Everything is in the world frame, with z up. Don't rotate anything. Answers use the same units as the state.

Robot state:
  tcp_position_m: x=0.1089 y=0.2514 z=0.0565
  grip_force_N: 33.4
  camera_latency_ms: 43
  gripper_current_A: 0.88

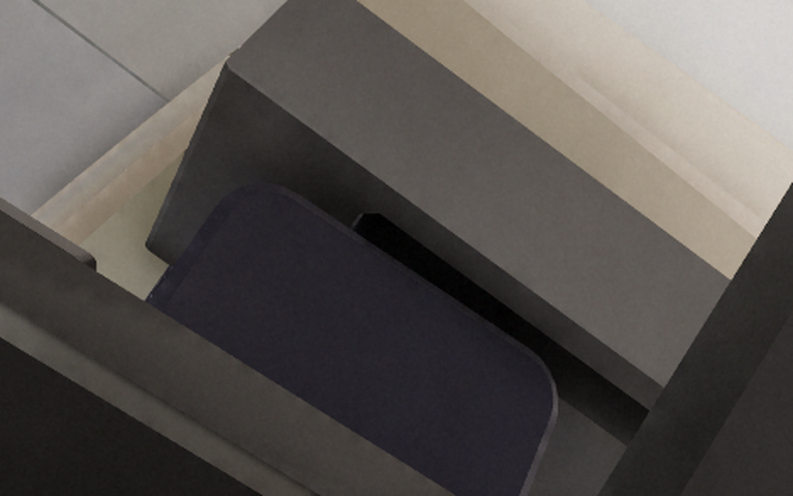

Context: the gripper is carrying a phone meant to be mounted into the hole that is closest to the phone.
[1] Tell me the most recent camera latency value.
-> 43 ms
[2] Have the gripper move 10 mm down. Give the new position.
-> x=0.1089 y=0.2514 z=0.0465
